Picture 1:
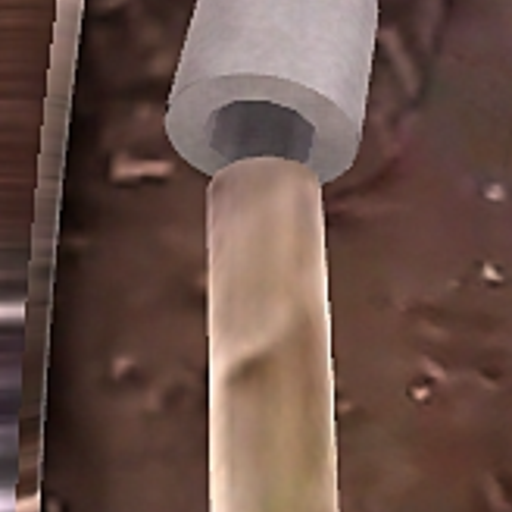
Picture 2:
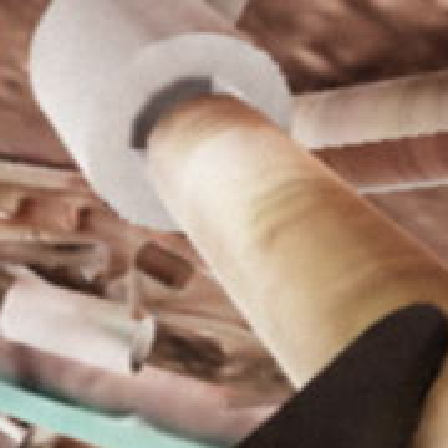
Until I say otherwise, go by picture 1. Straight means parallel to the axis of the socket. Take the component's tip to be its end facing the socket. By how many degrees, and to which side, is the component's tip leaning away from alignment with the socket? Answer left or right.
10 degrees, left
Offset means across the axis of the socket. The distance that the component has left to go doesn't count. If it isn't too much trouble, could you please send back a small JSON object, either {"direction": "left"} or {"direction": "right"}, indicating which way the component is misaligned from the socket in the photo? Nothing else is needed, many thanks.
{"direction": "right"}
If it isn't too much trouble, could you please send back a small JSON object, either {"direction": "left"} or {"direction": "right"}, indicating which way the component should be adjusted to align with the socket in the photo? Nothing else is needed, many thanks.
{"direction": "left"}
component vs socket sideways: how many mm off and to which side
2.3 mm, right
